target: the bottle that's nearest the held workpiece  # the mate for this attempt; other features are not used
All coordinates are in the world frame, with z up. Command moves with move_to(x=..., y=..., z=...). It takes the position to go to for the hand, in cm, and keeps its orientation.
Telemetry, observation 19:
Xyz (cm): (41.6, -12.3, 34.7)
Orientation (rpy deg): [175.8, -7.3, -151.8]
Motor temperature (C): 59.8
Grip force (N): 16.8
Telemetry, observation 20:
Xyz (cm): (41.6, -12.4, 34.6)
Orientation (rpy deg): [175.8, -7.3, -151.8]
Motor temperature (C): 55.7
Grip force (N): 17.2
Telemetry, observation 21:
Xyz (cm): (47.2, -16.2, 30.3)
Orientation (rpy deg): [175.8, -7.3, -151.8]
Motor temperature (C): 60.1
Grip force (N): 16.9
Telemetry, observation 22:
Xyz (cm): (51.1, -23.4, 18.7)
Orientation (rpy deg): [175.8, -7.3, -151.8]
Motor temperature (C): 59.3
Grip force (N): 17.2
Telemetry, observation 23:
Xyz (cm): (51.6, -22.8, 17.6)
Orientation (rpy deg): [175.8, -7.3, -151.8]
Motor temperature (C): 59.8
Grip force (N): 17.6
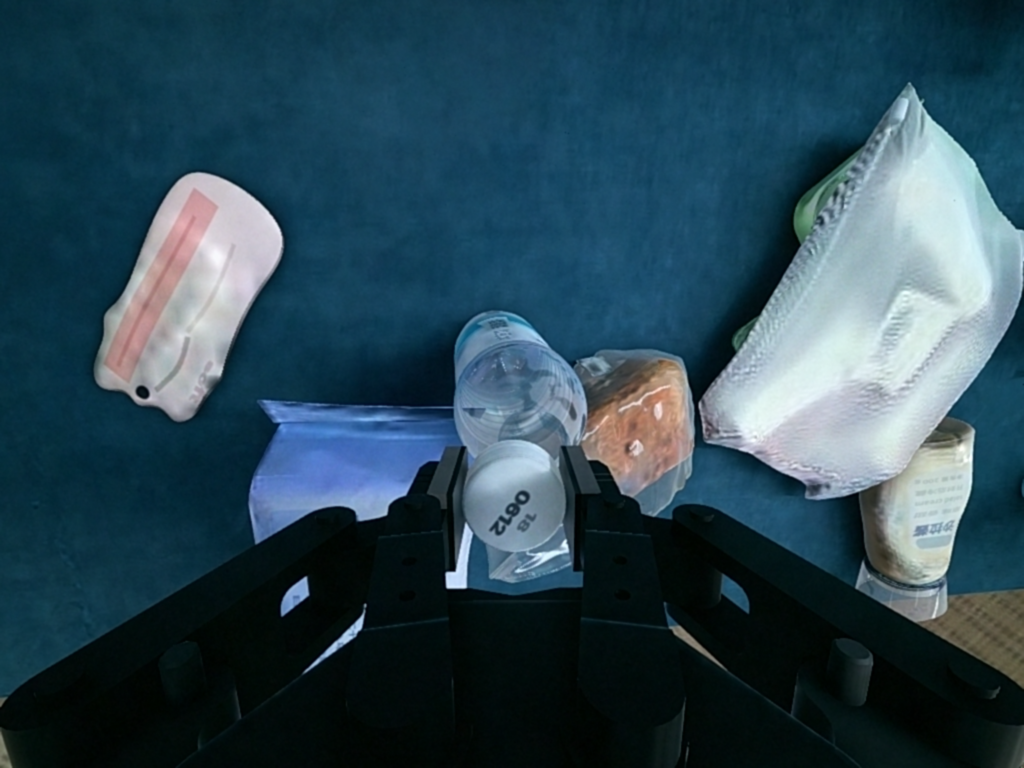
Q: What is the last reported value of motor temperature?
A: 59.8 C
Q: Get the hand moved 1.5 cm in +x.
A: move_to(x=53.1, y=-22.8, z=17.6)
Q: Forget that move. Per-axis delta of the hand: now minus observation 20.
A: (10.0, -10.4, -17.0)
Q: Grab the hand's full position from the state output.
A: (51.6, -22.8, 17.6)
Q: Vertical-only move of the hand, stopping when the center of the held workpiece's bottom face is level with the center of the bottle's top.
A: move_to(x=51.6, y=-22.8, z=16.4)
